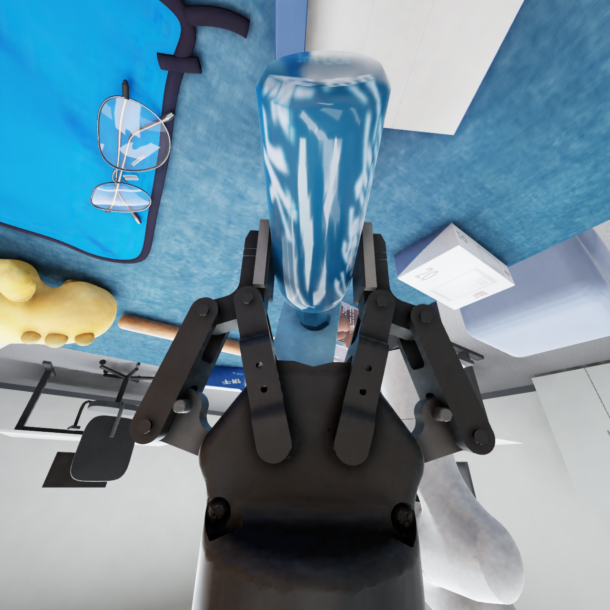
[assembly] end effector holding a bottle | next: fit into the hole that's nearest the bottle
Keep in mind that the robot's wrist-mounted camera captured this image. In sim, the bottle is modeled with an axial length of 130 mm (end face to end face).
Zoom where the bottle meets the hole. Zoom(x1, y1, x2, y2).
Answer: zoom(230, 220, 400, 390)
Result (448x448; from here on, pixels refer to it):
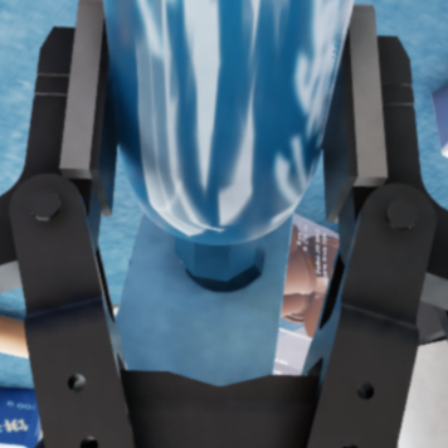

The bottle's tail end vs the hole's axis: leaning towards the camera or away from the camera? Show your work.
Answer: Leading end at [216, 246]
50 mm back along its center line: [224, 106]
If it were straight, that would be at [222, 122]
The difference has a component of 16.2 px away from the camera
At about 3.9 px/mm, that's 16.2 / 3.9 = 4.2 mm
Its tail end leans asin(4.2 / 50) = 5° that way, so its leading end points towards the camera
=> away

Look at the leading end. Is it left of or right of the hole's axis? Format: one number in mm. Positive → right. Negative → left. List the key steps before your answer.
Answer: Leading end at [216, 246], hole at [223, 252]
Gap along the axis ≈ 3.8 mm
Pushed straight in, it lands at [216, 253]
Its miss has a component of 7.7 px left
Scale that way ≈ 3.83 px/mm
Offset = 7.7 / 3.83 = 2.0 mm
=> -2.0
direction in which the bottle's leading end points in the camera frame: [-0.01, 0.59, 0.81]
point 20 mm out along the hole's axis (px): [226, 212]
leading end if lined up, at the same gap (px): [224, 245]
